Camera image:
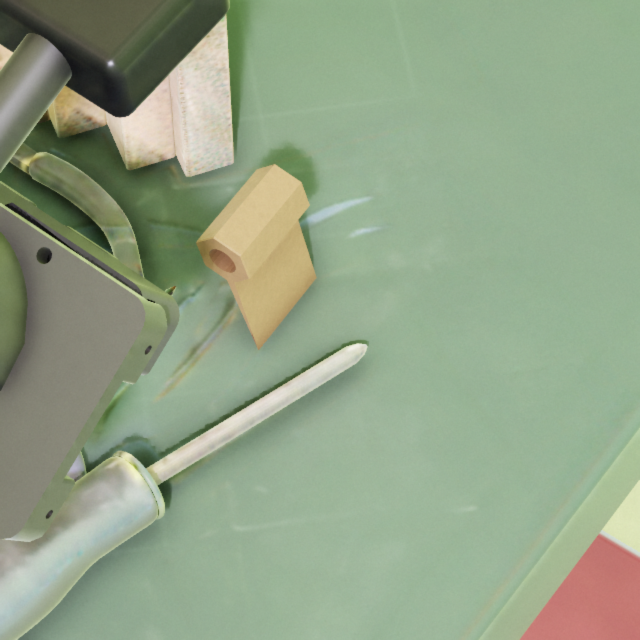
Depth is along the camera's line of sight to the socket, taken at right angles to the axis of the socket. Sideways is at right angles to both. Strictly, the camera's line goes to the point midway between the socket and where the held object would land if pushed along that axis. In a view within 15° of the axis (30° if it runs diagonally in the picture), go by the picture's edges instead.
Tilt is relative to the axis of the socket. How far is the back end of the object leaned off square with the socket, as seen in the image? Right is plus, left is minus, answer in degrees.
-6.6°
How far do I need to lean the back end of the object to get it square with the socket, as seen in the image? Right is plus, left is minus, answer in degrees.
6.6°
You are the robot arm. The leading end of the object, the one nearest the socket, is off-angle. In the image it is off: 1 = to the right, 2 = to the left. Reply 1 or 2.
1
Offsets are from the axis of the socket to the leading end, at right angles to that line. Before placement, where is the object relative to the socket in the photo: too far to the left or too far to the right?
It's too far to the left.
